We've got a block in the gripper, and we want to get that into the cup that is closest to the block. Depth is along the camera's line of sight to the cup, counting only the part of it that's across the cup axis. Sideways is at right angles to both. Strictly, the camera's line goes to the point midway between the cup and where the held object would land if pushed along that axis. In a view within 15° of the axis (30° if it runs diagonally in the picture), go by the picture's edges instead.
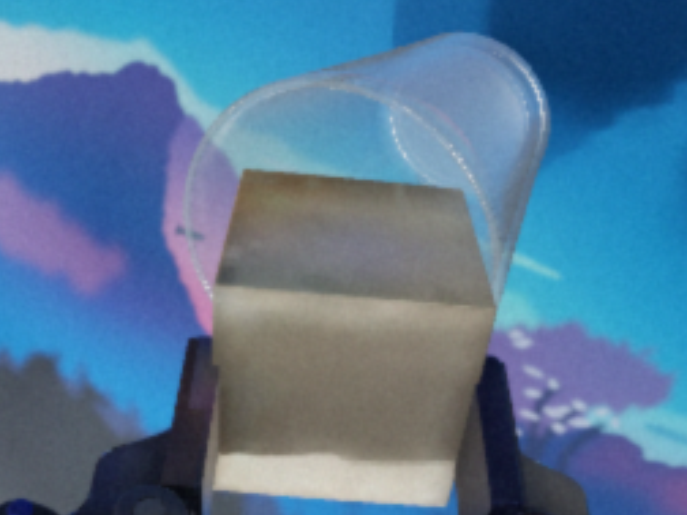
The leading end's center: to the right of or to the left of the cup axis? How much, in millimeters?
Right, 6.2 mm

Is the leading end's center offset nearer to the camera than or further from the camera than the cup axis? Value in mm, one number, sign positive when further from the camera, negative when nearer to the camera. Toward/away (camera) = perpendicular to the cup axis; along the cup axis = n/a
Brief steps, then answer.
Leading end at (342, 273), cup at (330, 250)
Gap along the axis ≈ 13.0 mm
Pushed straight in, it lands at (362, 251)
Its miss has a component of 22.2 px nearer to the camera
Scale that way ≈ 3.24 px/mm
Offset = 22.2 / 3.24 = 6.9 mm
So: -6.9

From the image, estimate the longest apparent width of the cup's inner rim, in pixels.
331 px

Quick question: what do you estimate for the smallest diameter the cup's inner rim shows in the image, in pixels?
273 px

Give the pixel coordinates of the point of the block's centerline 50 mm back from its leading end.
(342, 407)

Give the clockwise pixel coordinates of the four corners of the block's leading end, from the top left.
(242, 167), (463, 188), (429, 366), (234, 349)

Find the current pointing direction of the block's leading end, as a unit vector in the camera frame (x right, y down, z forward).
[0.01, -0.53, 0.85]

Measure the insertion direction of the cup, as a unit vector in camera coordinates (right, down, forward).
[0.41, -0.45, 0.79]

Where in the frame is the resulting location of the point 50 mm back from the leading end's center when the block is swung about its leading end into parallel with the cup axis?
(239, 384)
